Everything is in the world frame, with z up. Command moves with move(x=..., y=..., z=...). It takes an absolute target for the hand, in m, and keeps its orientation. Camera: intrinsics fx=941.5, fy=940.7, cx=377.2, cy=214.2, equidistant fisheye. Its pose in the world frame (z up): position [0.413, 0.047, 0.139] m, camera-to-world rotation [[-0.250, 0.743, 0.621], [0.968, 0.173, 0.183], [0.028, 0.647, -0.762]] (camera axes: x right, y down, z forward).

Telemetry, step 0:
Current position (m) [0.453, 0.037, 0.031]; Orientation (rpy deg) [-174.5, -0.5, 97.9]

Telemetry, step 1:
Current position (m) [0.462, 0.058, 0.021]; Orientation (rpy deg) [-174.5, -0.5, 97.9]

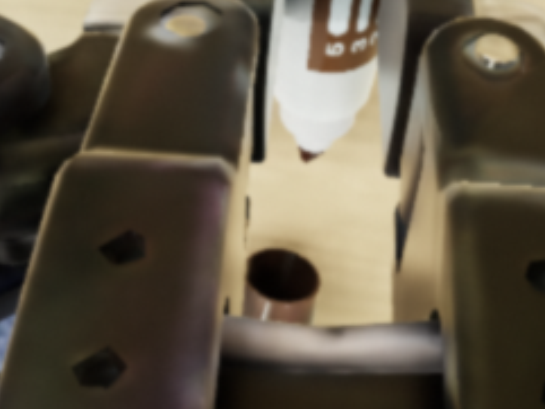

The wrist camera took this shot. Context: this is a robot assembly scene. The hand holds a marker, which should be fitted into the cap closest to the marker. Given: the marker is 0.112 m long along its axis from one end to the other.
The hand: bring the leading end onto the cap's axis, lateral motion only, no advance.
move(x=0.462, y=0.057, z=0.024)
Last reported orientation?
[-174.5, -0.5, 97.9]
